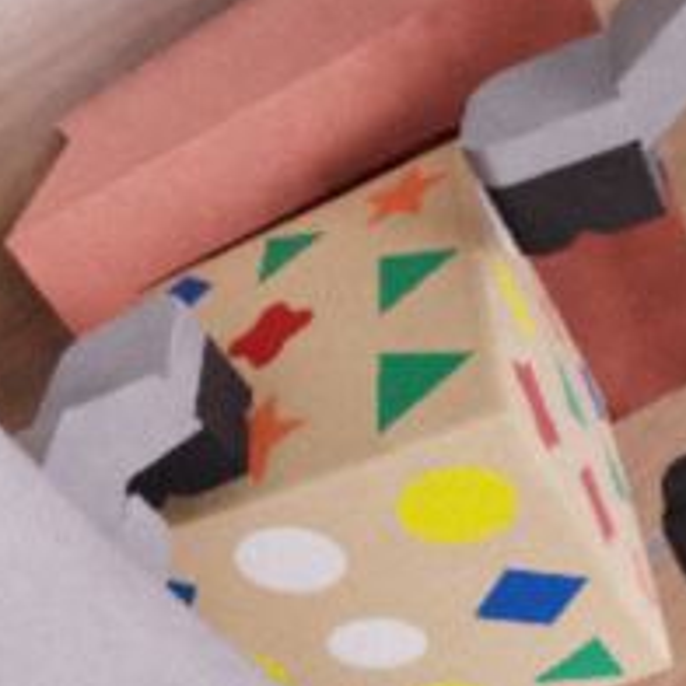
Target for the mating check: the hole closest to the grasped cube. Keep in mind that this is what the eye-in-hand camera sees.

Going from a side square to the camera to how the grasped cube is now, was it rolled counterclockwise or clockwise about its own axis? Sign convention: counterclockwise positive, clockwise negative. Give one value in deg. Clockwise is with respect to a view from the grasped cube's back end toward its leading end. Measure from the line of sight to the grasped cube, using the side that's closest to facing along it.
29
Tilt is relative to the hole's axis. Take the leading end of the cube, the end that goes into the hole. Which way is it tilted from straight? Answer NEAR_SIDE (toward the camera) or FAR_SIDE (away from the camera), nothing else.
NEAR_SIDE
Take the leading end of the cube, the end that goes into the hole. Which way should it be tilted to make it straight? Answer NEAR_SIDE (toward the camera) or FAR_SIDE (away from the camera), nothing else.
FAR_SIDE
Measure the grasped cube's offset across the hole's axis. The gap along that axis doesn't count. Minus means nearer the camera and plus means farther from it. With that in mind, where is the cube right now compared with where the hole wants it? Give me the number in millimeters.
-2.5 mm
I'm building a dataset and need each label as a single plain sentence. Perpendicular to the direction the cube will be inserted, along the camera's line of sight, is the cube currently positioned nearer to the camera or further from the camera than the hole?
It is positioned nearer to the camera.
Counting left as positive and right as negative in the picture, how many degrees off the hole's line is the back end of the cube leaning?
6°
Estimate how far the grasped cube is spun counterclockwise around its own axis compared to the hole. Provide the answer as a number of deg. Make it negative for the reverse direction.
1
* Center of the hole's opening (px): x=377, y=345
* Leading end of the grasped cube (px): x=380, y=347
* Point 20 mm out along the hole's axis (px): x=388, y=418
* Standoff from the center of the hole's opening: 4.5 mm
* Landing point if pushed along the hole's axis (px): x=378, y=332
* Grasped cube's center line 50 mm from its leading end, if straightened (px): x=418, y=579
